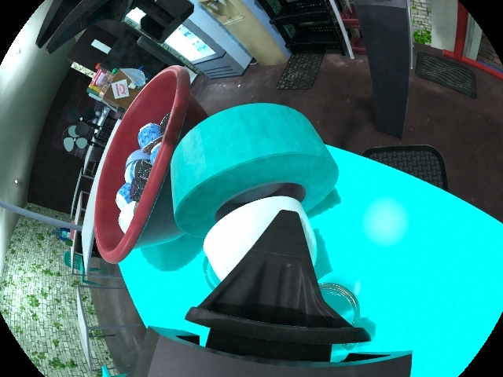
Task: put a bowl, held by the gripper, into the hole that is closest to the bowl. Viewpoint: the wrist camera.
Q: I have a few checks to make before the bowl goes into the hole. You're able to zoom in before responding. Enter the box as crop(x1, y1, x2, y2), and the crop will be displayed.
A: crop(130, 80, 370, 320)
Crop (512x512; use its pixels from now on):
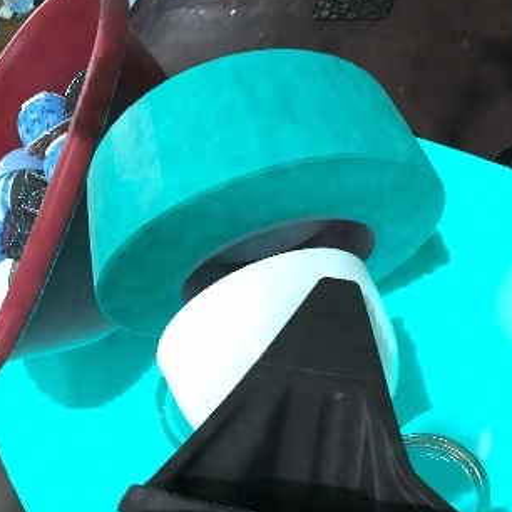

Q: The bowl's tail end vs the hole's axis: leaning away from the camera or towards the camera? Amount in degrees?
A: 13° towards

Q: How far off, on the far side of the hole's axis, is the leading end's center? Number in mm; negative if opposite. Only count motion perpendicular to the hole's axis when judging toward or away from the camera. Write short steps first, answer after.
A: Leading end at [268, 328], hole at [281, 276]
Gap along the axis ≈ 23.7 mm
Pushed straight in, it lands at [251, 271]
Its miss has a component of 13.9 px towards the camera
Scale that way ≈ 0.94 px/mm
Offset = 13.9 / 0.94 = 14.8 mm
Final answer: -14.8

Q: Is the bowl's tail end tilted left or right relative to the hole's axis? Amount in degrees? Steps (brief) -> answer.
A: Leading end at [268, 328]
10 mm back along its center line: [279, 351]
If it were straight, that would be at [276, 354]
The difference has a component of 4.3 px right
At about 2.84 px/mm, that's 4.3 / 2.84 = 1.5 mm
Its tail end leans asin(1.5 / 10) = 9° that way, so its leading end points left
Final answer: 9° right

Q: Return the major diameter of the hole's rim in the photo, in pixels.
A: 204

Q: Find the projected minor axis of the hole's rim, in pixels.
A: 77

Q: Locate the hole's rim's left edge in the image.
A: [185, 306]

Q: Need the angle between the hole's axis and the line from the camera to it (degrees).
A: 69

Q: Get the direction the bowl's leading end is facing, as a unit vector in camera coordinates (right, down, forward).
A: [-0.38, -0.67, 0.64]
